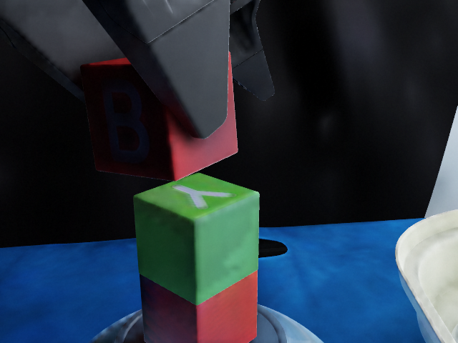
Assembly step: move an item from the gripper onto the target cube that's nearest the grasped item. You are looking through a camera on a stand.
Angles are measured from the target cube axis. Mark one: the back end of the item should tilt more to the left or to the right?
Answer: right
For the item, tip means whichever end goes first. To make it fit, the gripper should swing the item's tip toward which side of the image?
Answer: Left
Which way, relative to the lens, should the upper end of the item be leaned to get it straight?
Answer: Toward the lens
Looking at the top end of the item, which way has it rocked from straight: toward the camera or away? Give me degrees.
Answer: Away from the camera, 4°
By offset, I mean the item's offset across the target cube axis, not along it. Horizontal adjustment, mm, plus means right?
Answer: 8 mm
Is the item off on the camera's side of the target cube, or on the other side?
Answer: the camera's side
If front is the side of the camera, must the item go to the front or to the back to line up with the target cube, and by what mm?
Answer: To the back, 14 mm.
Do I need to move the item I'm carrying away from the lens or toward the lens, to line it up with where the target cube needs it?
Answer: I need to move it away from the lens.
